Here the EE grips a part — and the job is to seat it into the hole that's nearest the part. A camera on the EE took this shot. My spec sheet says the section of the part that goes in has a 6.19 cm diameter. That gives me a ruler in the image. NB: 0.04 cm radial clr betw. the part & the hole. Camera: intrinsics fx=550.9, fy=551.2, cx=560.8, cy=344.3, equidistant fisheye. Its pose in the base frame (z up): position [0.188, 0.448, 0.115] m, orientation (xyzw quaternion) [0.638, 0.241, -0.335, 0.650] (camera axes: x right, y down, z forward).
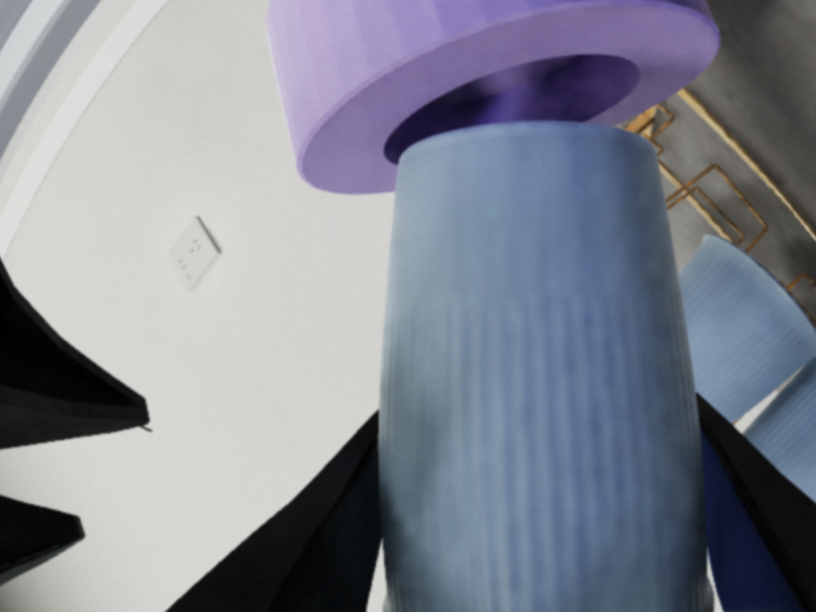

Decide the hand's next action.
Tilt the part's rear end 16° to the right, pivoting on its leading end. Move the part 4.3 mm away from the viewer. Then push it straight in.
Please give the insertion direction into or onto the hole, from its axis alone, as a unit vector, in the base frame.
[-0.89, 0.20, -0.41]
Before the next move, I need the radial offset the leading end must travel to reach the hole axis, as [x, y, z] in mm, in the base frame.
[-1.0, -4.2, 0.2]
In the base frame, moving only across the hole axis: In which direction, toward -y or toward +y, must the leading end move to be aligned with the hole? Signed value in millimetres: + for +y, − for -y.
-4.2
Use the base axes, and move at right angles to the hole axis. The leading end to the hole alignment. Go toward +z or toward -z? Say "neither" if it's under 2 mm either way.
neither
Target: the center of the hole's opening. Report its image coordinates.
(513, 117)
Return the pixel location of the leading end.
(527, 154)
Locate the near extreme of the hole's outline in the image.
(497, 71)
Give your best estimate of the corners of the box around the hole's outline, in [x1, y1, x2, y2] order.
[384, 54, 640, 167]
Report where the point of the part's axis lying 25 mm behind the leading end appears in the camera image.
(531, 263)
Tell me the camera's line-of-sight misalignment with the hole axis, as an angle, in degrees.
73°
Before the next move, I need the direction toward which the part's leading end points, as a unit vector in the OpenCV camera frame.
[-0.04, -0.99, -0.12]
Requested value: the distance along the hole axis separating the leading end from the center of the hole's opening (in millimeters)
10.7 mm
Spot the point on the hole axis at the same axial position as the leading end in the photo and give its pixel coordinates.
(527, 158)
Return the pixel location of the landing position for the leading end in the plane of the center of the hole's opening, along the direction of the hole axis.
(513, 111)
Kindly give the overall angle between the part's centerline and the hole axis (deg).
16°
